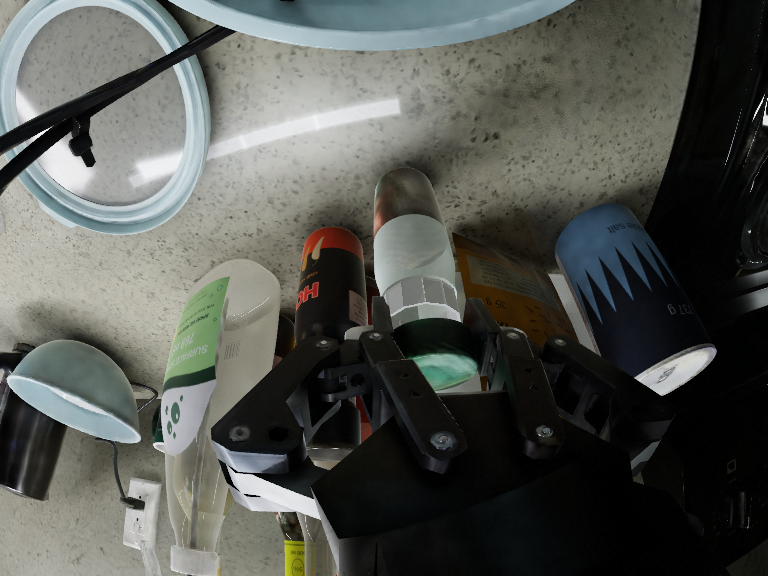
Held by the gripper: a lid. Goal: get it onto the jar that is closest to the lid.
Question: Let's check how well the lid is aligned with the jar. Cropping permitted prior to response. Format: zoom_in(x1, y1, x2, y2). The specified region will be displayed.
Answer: zoom_in(350, 260, 510, 420)
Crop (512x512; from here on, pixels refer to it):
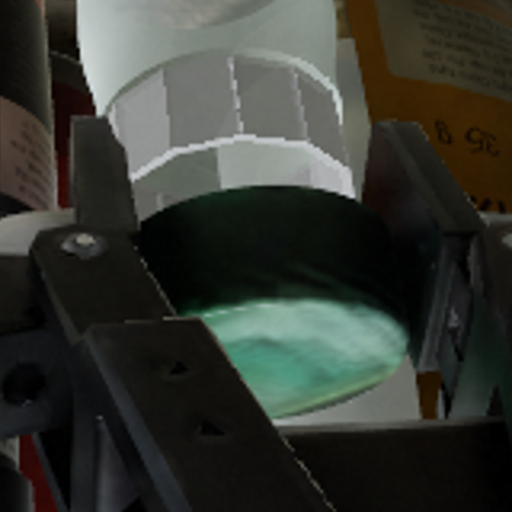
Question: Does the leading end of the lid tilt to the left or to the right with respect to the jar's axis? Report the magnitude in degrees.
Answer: Right, 1 degree
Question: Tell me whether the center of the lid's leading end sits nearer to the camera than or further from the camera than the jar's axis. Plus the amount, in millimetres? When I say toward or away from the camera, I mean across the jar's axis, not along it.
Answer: Further, 6.5 mm
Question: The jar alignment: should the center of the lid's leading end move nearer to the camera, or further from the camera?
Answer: Nearer
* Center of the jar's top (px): (231, 211)
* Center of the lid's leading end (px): (252, 261)
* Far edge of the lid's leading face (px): (260, 325)
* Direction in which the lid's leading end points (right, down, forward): [-0.03, -0.78, 0.62]
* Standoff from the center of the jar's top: 4.9 mm
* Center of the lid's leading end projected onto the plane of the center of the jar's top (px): (248, 233)
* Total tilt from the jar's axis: 2 degrees
